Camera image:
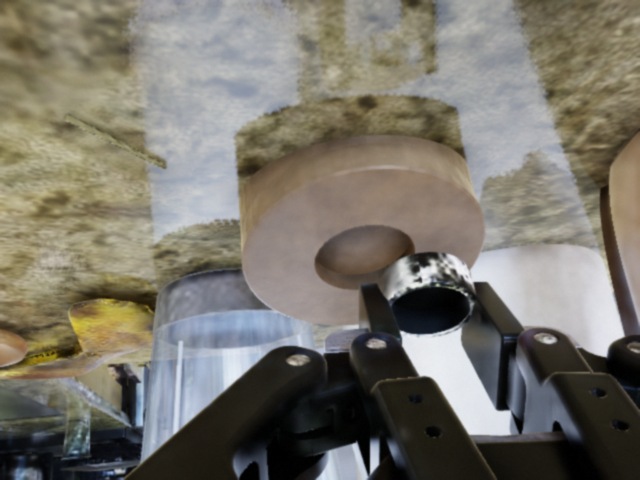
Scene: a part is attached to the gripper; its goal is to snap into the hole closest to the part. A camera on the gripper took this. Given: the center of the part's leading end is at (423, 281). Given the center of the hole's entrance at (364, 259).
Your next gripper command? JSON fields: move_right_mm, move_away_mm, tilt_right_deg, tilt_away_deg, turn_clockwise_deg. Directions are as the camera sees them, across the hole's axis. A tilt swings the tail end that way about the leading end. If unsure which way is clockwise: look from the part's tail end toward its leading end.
{"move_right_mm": -16.1, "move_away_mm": 2.5, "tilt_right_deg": 5, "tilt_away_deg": 3, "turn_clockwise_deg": 0}

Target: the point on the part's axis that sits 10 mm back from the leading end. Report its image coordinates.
(428, 308)

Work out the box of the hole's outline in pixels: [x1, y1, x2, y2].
[314, 224, 415, 289]

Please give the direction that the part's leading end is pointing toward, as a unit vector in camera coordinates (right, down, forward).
[-0.02, -0.74, 0.67]

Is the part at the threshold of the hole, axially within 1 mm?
no

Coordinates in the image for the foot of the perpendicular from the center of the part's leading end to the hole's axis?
(373, 298)

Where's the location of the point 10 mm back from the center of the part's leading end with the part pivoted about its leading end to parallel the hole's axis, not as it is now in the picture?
(431, 309)

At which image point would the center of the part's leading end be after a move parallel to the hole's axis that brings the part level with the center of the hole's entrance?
(412, 242)
